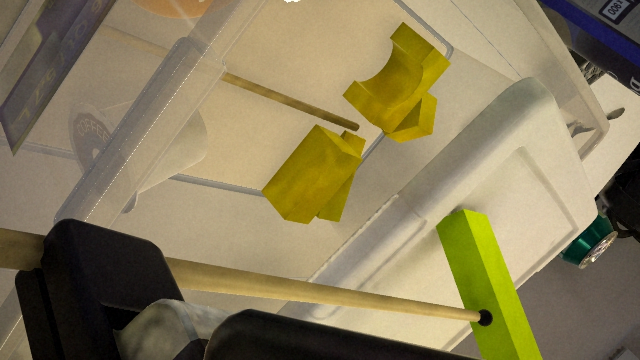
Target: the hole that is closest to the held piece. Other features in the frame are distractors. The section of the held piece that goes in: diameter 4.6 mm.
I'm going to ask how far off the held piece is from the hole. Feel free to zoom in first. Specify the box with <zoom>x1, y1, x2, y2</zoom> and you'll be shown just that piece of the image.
<zoom>430, 250, 530, 350</zoom>
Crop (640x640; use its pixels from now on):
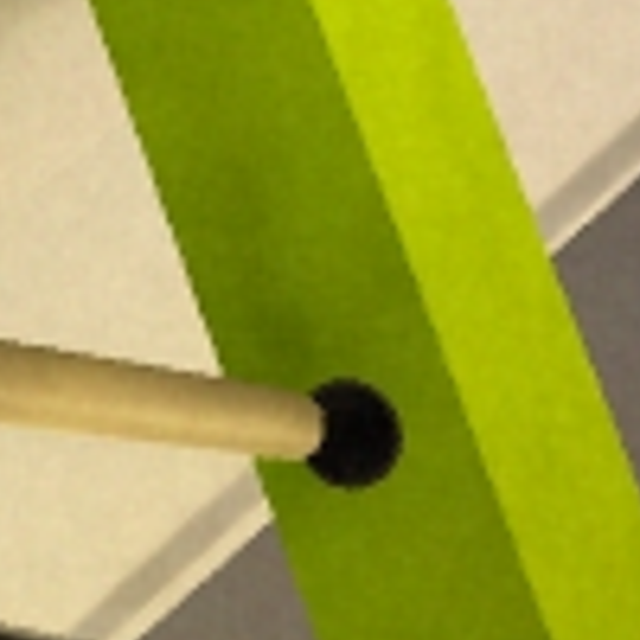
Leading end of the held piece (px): (300, 425)
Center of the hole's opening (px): (348, 433)
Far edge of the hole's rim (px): (303, 440)
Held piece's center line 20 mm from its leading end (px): (184, 408)
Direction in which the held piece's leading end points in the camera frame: [0.56, 0.23, 0.80]
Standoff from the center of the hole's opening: 2.8 mm
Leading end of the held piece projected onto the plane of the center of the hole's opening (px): (314, 423)
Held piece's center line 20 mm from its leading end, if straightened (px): (192, 441)
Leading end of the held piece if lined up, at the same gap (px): (334, 436)
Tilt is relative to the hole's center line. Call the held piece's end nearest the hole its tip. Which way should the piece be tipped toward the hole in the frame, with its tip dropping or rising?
rising
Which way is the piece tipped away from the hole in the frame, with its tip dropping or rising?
dropping
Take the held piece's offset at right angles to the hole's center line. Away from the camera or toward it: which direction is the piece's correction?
Toward the camera.
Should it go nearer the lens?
Yes
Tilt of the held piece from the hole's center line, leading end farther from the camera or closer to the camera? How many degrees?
0°
